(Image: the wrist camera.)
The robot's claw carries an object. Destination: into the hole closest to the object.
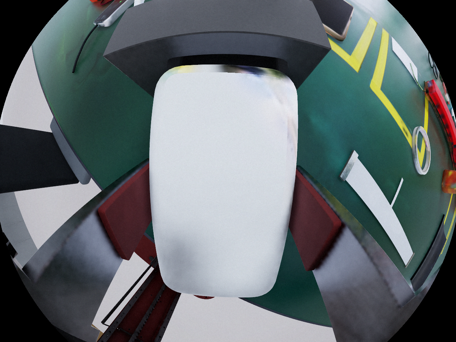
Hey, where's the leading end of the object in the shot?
(226, 74)
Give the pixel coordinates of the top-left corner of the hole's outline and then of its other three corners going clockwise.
(161, 59), (292, 60), (277, 87), (179, 85)
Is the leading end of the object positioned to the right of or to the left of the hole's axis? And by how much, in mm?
right, 0.2 mm
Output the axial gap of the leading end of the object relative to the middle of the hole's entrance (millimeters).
7.9 mm
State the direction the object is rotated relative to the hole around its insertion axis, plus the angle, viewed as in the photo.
clockwise, 2°
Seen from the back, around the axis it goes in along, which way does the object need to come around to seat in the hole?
Counterclockwise
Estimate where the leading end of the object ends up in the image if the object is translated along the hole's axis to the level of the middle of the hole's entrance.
(227, 62)
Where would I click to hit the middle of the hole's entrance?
(226, 71)
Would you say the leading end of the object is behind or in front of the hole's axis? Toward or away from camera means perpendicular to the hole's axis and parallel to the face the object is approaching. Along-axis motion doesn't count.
in front
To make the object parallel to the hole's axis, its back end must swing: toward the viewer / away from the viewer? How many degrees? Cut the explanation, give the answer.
toward, 4°
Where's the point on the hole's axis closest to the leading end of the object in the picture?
(226, 82)
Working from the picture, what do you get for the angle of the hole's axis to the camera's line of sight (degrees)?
56°
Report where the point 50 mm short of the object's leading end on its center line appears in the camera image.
(221, 175)
